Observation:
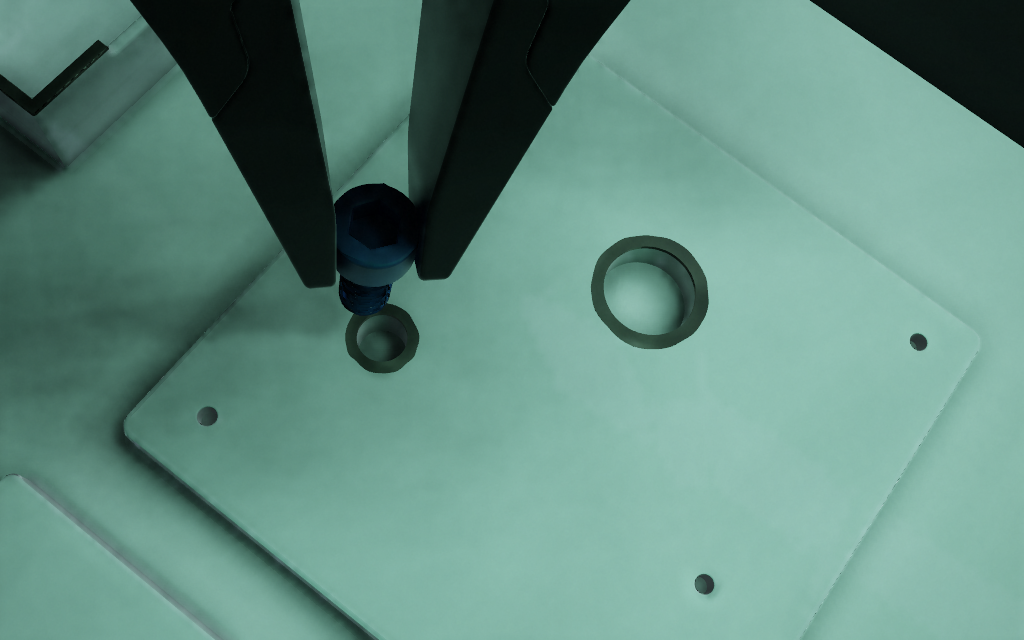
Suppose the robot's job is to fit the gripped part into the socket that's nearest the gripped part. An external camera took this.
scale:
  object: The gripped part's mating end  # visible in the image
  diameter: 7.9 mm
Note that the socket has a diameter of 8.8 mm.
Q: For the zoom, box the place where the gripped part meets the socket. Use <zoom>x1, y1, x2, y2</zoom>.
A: <zoom>270, 220, 490, 440</zoom>
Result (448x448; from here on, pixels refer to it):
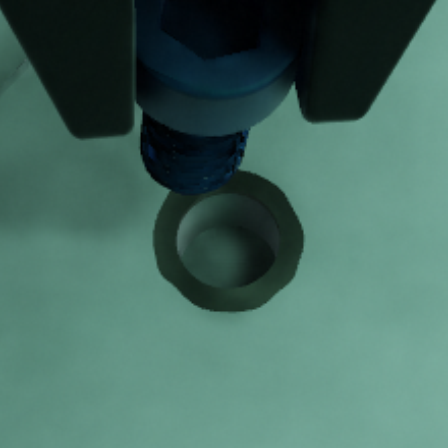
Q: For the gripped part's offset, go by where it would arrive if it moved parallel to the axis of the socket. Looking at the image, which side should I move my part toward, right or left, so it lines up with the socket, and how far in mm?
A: Right, 3 mm
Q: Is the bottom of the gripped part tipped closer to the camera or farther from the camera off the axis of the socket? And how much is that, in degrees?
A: Farther, 1 deg
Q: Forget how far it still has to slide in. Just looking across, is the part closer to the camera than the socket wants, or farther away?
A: farther away
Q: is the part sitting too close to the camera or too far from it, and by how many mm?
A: too far from the camera, 2 mm
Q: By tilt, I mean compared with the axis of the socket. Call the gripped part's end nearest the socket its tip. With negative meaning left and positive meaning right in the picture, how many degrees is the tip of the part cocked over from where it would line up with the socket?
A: -4°
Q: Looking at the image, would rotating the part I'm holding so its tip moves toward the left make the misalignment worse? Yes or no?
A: Yes
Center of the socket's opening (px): (228, 238)
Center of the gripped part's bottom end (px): (191, 148)
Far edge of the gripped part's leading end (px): (190, 100)
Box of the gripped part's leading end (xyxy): [139, 100, 243, 197]
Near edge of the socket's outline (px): (230, 288)
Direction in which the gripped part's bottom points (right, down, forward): [-0.18, 0.30, 0.93]
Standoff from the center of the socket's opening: 19 mm
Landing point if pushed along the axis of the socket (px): (195, 223)
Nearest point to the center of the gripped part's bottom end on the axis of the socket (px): (227, 166)
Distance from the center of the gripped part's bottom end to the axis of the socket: 3 mm
